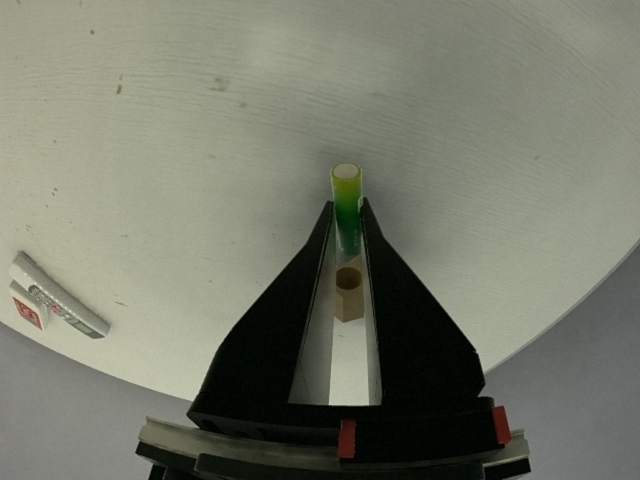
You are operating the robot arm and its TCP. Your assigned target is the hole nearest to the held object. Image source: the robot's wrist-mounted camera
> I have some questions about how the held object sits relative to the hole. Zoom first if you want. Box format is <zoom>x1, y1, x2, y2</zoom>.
<zoom>240, 170, 430, 360</zoom>
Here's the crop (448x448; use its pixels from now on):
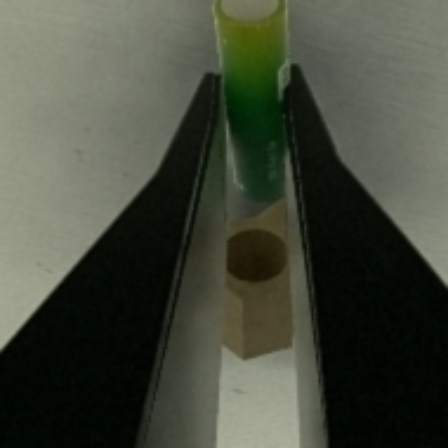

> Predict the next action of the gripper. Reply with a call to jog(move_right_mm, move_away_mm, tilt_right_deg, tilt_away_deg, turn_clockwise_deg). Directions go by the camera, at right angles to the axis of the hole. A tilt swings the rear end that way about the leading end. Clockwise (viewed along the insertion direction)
jog(-1.4, 1.5, 3, 9, 0)
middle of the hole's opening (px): (254, 255)
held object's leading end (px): (262, 184)
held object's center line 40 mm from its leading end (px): (251, 25)
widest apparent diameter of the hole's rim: 68 px
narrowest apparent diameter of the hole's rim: 53 px
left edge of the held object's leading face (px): (236, 184)
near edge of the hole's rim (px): (254, 282)
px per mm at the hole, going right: 4.7
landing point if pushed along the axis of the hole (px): (261, 260)
